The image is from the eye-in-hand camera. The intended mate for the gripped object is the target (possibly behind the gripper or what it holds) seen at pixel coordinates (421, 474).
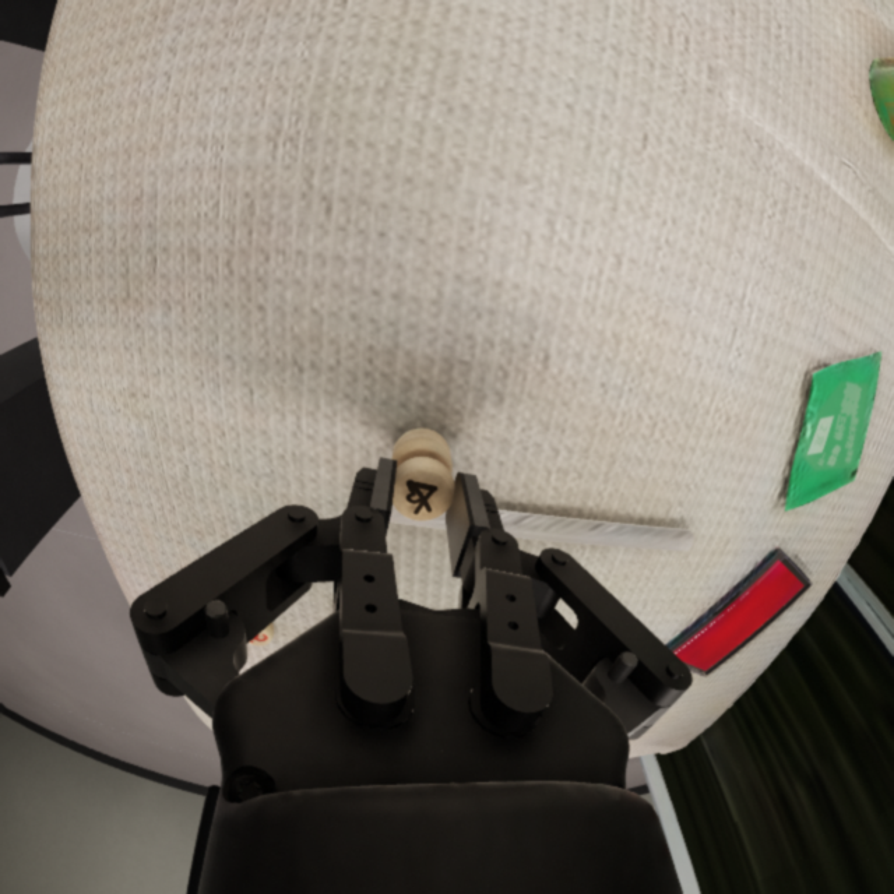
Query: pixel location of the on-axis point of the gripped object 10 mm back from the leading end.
[422, 495]
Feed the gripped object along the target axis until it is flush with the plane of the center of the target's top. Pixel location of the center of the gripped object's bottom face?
[421, 478]
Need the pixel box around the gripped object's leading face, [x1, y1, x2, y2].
[392, 455, 451, 506]
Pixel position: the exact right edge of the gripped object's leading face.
[451, 481]
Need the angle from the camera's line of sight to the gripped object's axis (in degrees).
31°
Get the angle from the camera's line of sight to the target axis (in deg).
32°
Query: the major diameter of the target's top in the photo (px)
58 px
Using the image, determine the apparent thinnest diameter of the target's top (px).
49 px
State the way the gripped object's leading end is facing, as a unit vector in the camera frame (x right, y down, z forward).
[-0.06, -0.45, 0.89]
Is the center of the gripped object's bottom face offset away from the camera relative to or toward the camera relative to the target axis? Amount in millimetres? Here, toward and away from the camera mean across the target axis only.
Away, 1.7 mm
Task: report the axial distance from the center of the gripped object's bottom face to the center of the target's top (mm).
2.5 mm
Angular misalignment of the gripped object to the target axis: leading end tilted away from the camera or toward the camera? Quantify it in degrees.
Away, 2°
